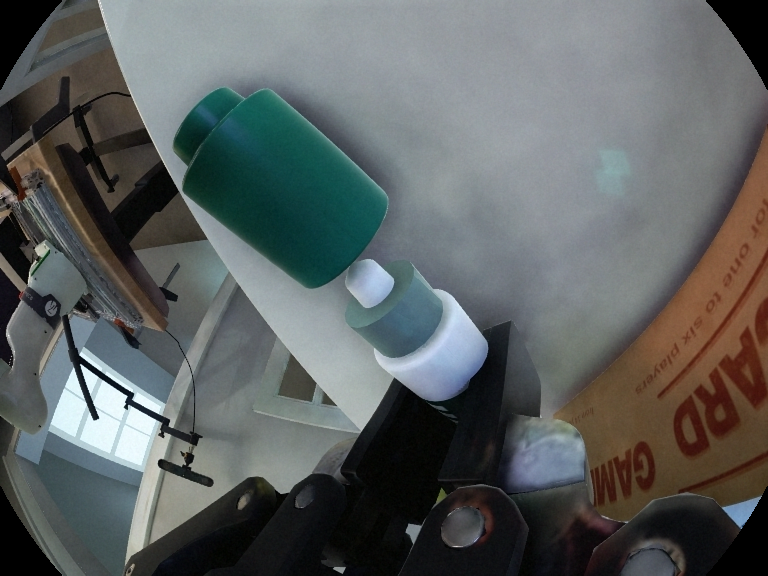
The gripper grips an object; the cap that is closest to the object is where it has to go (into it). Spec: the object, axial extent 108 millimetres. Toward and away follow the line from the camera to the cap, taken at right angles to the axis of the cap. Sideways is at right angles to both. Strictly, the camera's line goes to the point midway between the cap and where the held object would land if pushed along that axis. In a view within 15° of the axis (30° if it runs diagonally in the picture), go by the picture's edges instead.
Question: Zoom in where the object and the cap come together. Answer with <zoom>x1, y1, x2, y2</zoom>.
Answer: <zoom>220, 160, 500, 440</zoom>
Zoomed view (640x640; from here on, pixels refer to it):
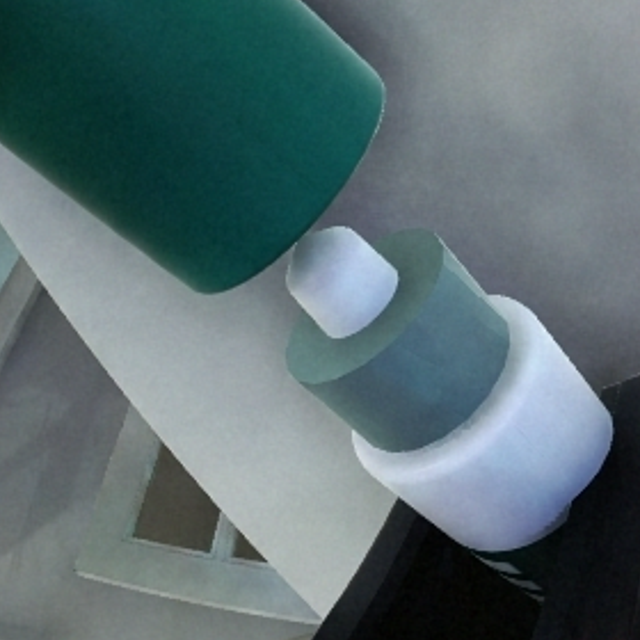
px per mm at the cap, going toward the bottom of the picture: 15.2
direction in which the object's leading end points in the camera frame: [-0.62, -0.65, -0.45]
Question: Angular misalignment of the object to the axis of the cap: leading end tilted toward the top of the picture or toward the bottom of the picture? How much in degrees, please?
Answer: 6° up
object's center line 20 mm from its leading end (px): [463, 406]
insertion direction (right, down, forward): [-0.66, -0.54, -0.51]
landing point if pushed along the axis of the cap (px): [261, 208]
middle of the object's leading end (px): [297, 237]
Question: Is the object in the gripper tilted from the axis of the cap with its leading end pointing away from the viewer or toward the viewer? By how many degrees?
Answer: 4° away
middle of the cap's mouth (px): [282, 179]
